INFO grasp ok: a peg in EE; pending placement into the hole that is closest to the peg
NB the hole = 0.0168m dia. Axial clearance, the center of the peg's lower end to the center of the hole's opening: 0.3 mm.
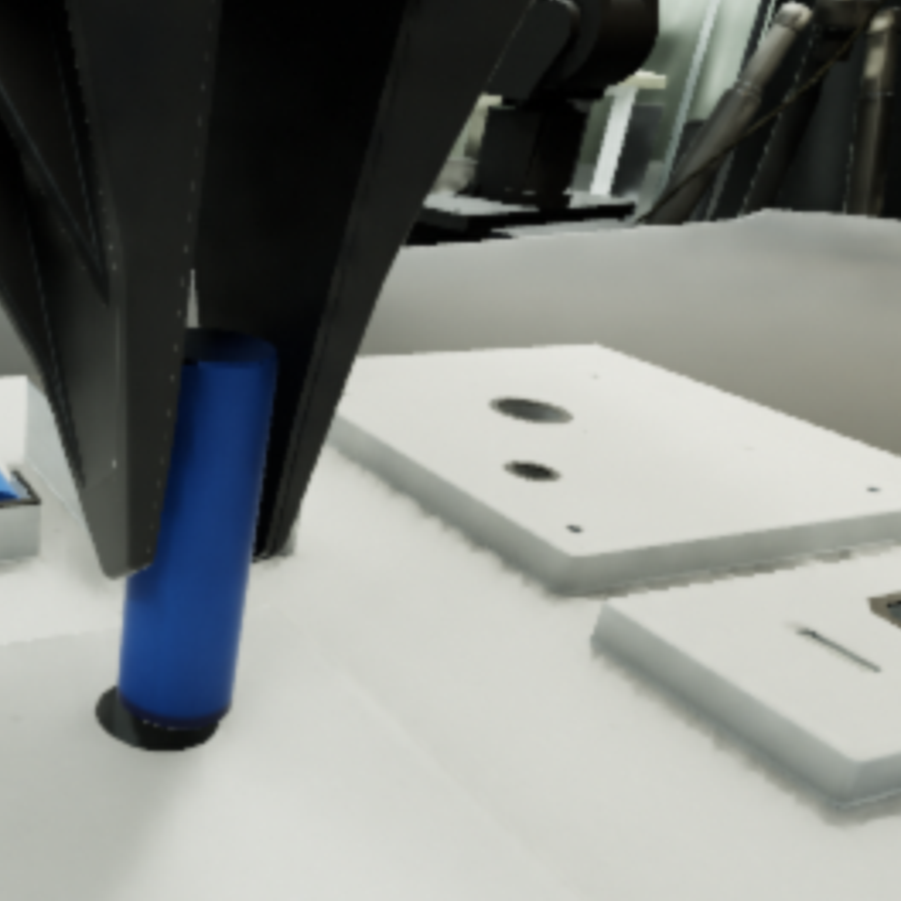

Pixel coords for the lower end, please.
(174, 697)
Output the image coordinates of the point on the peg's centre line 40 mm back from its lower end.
(204, 424)
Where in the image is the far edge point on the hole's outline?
(161, 679)
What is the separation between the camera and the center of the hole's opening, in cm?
14.7 cm
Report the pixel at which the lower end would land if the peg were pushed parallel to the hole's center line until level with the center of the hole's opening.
(173, 699)
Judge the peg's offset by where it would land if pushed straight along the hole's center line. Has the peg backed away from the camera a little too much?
Yes
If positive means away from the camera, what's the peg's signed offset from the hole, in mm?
+3.7 mm
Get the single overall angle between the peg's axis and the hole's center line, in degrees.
0°
